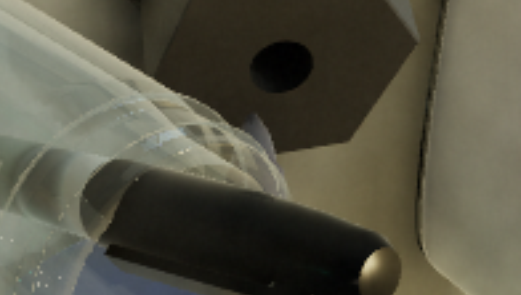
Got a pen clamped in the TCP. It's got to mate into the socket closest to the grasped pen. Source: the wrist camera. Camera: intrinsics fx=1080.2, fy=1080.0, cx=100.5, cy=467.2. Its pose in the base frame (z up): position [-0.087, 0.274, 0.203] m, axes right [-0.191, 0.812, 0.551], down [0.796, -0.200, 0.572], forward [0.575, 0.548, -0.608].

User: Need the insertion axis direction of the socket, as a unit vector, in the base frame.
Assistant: [-0.40, 0.42, -0.82]

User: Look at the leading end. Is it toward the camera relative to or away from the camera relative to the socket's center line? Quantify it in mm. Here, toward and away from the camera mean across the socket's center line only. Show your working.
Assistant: Leading end at [251, 117], socket at [281, 67]
Gap along the axis ≈ 14.6 mm
Pushed straight in, it lands at [244, 66]
Its miss has a component of 9.0 px toward the camera
Scale that way ≈ 3.97 px/mm
Offset = 9.0 / 3.97 = 2.3 mm
Answer: toward, 2.3 mm

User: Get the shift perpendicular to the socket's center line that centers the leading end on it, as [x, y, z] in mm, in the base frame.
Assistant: [-1.1, 6.3, 3.8]
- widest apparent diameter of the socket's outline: 65 px
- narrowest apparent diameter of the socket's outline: 50 px
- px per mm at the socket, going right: 5.1
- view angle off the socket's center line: 41°
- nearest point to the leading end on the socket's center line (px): [289, 118]
